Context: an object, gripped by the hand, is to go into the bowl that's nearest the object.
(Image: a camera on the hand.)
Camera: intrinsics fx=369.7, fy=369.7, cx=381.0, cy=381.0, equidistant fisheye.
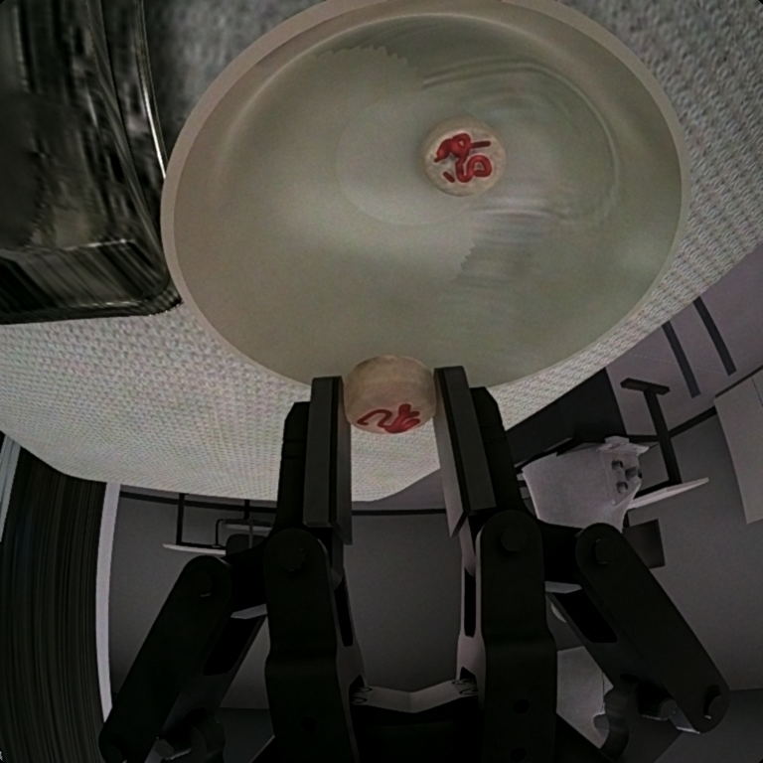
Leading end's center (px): [388, 380]
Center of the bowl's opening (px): [446, 283]
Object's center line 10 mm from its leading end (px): [390, 412]
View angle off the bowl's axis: 48 deg
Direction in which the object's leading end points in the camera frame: [-0.05, -0.81, 0.58]
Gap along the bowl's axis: 0.0077 m
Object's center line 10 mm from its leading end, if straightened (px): [391, 414]
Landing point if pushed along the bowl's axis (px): [386, 356]

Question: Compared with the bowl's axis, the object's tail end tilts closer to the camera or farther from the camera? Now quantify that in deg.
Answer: Closer, 7 deg

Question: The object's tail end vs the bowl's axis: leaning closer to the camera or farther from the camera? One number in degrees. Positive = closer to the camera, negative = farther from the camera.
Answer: 7

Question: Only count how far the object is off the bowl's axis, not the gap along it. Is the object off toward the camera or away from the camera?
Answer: away from the camera

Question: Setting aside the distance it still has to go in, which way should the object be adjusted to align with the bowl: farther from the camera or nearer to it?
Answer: Nearer

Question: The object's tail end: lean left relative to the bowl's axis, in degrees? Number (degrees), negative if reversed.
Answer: -1
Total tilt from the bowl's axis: 7 deg
